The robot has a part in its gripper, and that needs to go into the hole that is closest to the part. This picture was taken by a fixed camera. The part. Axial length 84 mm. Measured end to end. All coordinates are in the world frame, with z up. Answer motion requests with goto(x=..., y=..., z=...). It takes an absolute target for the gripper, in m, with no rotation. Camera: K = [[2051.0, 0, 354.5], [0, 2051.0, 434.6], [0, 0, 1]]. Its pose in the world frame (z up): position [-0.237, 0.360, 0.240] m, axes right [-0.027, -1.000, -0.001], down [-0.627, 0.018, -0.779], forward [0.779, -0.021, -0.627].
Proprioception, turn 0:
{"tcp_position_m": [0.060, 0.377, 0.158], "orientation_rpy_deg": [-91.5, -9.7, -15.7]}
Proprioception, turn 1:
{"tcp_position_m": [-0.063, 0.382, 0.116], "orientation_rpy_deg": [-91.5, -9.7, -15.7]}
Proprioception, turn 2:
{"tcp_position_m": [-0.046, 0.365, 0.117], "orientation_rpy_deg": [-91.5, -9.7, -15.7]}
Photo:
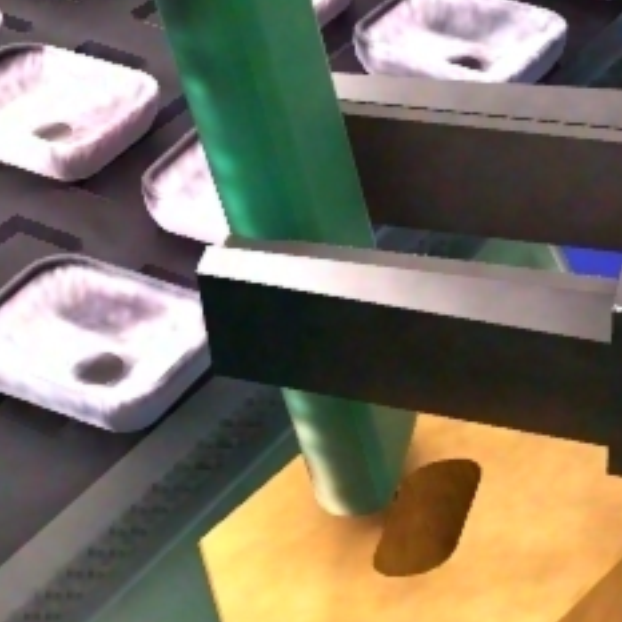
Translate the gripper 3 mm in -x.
goto(x=-0.049, y=0.365, z=0.117)
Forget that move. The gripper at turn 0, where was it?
[0.060, 0.377, 0.158]
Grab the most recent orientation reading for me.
[-91.5, -9.7, -15.7]
